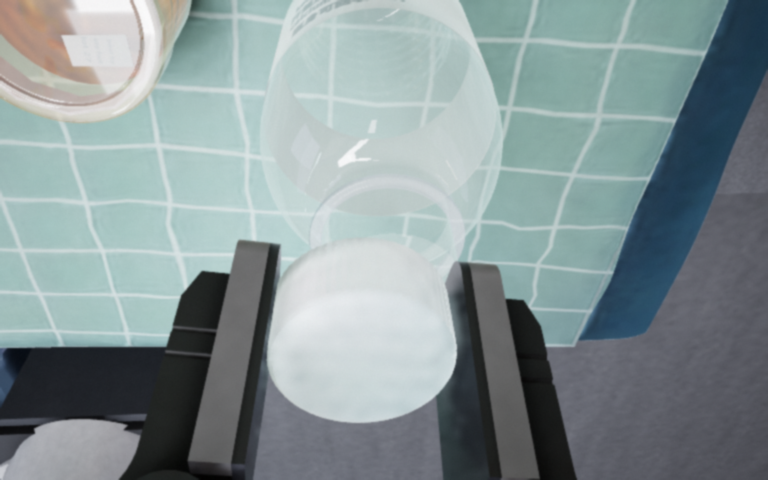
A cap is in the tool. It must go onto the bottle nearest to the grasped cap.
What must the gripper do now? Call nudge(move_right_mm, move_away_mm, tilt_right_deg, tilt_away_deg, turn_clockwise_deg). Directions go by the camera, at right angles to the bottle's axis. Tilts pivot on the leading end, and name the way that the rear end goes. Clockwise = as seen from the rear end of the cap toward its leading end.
nudge(5.3, 0.9, -1, 4, 0)
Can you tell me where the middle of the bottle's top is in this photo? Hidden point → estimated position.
(390, 288)
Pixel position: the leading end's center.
(360, 306)
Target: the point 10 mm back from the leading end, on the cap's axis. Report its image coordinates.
(362, 348)
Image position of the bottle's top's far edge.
(390, 335)
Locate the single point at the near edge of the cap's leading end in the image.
(356, 236)
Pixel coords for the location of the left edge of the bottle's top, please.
(318, 291)
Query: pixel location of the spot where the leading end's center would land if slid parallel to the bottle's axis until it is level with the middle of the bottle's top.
(360, 286)
